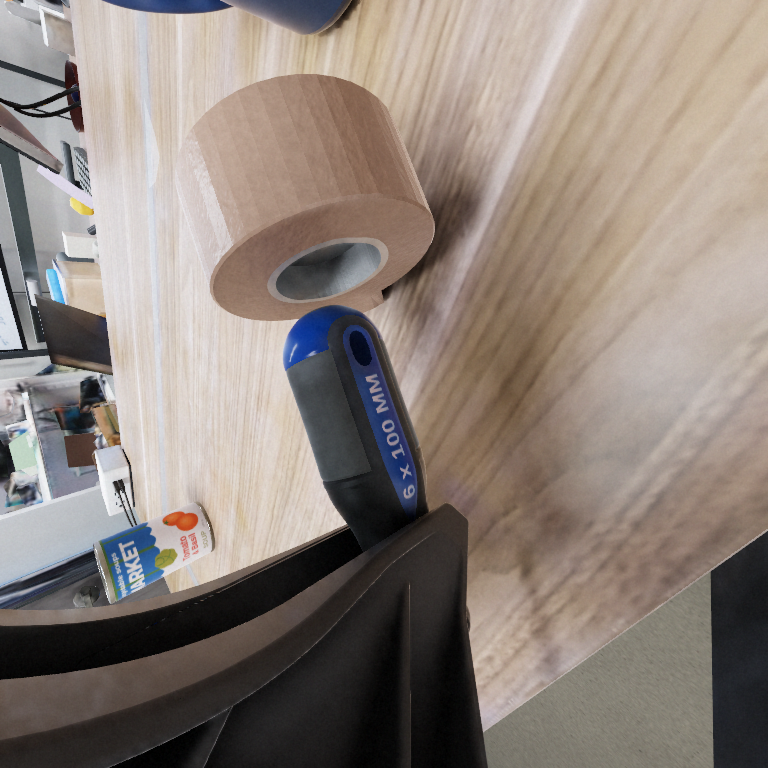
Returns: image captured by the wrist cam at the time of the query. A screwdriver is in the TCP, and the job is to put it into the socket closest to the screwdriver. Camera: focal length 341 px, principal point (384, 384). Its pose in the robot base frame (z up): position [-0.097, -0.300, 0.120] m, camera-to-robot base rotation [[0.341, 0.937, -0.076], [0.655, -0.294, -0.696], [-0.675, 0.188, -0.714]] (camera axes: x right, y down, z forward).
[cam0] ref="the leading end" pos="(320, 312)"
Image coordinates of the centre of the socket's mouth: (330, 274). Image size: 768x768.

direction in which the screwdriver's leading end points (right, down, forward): [-0.33, -0.94, 0.05]

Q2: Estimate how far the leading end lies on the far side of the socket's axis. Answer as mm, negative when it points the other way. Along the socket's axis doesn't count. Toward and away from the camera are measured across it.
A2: +6.3

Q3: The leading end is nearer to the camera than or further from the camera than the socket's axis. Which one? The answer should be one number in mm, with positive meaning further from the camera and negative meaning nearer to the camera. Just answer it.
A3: +6.3

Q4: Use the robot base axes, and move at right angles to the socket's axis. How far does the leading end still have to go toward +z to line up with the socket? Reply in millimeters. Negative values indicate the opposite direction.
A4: -1.1
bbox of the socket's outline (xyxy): [276, 242, 380, 299]

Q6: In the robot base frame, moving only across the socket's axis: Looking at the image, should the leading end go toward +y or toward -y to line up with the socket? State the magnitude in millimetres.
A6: +y, 9.4 mm

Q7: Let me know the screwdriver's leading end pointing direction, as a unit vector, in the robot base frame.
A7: [-1.00, 0.03, 0.01]

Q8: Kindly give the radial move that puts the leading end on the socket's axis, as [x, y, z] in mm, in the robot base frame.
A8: [0.0, 9.4, -1.1]

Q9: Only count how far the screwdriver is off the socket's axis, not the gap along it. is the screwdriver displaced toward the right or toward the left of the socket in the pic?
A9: toward the left

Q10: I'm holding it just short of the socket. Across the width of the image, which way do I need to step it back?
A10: To the right.
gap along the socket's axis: 8.5 mm
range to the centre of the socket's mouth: 11.6 cm

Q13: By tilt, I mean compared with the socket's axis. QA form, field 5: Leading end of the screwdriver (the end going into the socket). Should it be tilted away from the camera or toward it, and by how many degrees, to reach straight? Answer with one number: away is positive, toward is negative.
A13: 2°

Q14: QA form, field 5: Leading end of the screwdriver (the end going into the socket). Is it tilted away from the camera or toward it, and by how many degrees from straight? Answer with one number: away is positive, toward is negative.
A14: -2°

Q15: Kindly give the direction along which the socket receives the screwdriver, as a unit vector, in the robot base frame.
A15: [-1.00, 0.00, 0.00]

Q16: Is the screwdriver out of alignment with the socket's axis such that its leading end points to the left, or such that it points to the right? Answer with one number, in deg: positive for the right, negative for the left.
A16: +1
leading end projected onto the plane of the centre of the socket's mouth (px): (312, 288)
